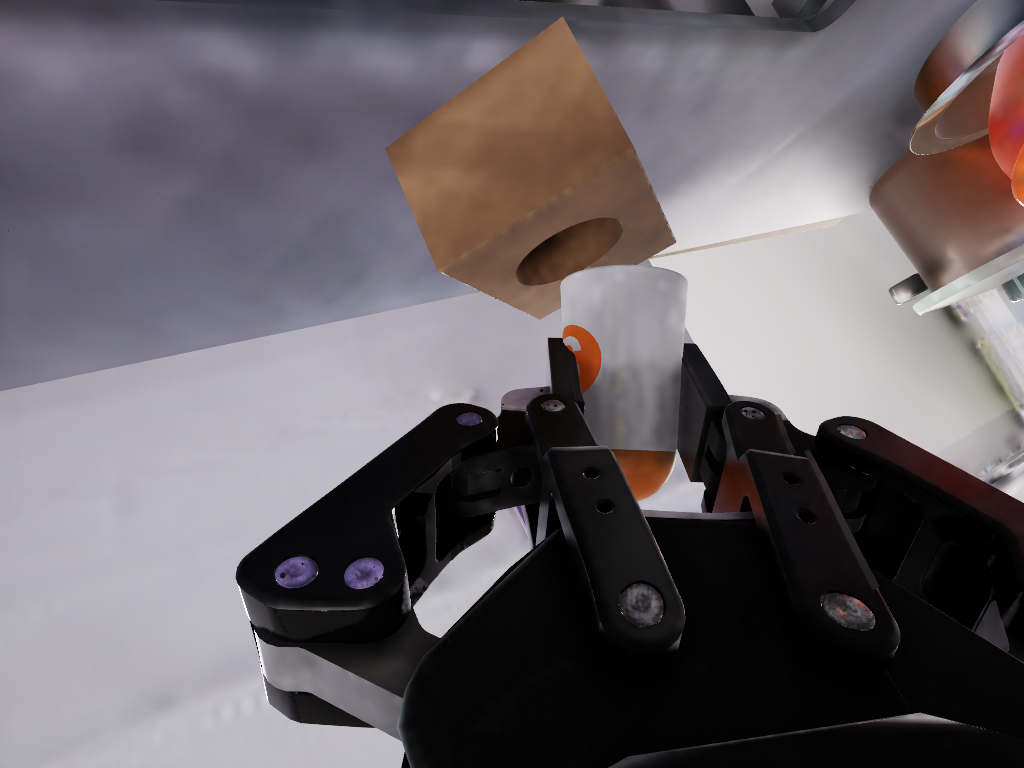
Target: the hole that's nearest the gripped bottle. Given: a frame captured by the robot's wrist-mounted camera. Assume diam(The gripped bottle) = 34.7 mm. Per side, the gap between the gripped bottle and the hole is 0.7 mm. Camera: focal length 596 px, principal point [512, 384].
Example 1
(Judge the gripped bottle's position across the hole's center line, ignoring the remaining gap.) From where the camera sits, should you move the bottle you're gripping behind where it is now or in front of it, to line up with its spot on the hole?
Behind

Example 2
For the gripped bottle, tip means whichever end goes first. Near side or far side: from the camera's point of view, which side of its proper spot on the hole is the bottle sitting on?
Near side

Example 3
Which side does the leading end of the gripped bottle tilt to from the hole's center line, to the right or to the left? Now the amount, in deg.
Right, 26°

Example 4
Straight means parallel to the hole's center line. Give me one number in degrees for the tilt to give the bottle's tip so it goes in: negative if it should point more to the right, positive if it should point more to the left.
+26°
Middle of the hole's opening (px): [569, 253]
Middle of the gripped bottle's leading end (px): [623, 283]
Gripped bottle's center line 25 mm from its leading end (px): [621, 372]
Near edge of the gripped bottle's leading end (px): [615, 263]
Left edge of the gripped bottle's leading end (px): [561, 286]
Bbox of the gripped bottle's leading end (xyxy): [560, 263, 688, 299]
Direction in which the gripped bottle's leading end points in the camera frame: [0.04, -0.99, 0.12]
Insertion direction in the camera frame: [-0.39, -0.89, 0.23]
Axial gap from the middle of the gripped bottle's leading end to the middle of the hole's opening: 20.3 mm
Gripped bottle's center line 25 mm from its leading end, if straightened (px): [663, 363]
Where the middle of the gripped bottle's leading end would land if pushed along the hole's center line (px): [592, 222]
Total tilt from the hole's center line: 26°
